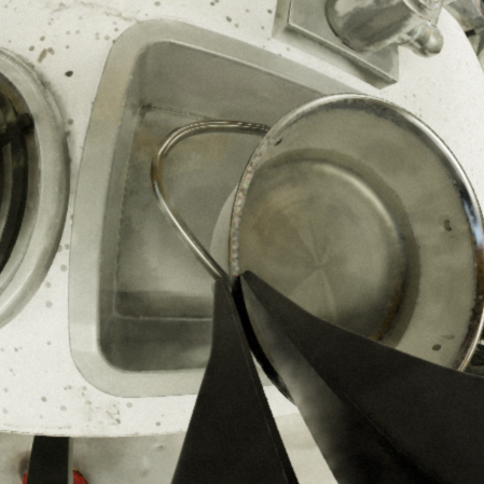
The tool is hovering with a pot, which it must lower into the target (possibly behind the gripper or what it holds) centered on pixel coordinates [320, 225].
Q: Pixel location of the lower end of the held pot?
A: (319, 267)

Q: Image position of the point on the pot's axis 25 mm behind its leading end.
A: (347, 263)

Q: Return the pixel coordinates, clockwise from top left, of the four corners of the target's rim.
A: (143, 35), (435, 147), (416, 339), (100, 371)

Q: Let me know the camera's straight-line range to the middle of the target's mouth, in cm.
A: 18.4 cm

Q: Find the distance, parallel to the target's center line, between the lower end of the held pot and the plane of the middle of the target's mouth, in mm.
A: 13.1 mm

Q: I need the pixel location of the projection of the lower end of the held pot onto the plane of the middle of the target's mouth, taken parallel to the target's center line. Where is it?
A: (305, 264)

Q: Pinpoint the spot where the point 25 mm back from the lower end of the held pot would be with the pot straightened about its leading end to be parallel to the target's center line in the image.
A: (352, 274)

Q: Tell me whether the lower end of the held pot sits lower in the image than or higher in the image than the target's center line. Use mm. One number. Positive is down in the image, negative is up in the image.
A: 22.8

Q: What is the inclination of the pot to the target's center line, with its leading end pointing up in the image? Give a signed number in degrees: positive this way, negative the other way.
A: -11

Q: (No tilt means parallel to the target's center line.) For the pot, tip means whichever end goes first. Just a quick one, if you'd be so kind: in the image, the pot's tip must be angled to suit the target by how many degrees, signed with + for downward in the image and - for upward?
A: -11°

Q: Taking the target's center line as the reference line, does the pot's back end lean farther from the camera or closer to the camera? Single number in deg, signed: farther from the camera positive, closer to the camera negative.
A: -8

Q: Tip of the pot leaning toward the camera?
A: No

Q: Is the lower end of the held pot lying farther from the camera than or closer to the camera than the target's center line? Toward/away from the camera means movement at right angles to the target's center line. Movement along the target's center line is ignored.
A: closer

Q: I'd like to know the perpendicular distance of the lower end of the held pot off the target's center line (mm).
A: 23.9
